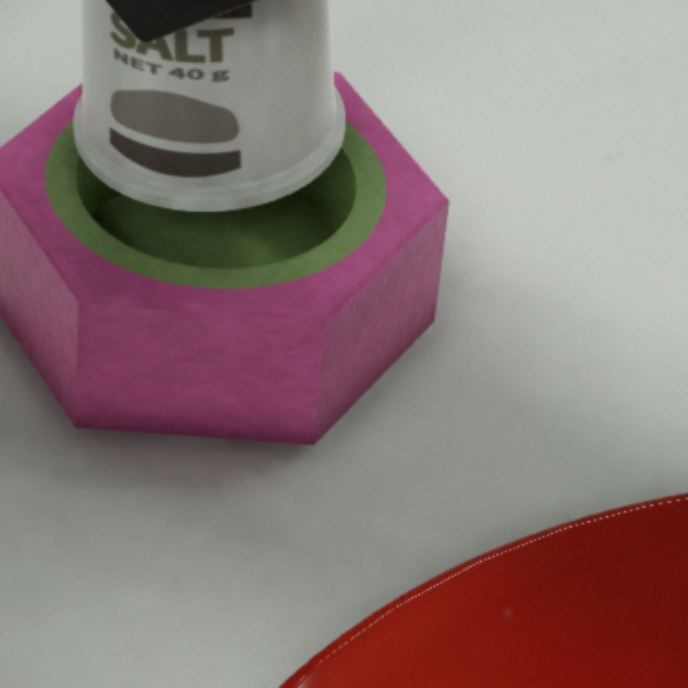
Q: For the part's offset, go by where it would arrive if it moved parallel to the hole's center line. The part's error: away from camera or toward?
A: Away from the camera.
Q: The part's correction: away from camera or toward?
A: Toward the camera.
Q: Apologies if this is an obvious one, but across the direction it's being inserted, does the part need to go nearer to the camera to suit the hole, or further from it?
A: nearer
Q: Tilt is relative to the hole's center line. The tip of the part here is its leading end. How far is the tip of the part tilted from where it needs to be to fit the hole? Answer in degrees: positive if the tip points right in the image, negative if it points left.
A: +5°
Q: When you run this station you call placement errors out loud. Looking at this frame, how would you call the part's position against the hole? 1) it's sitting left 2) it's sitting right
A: 1
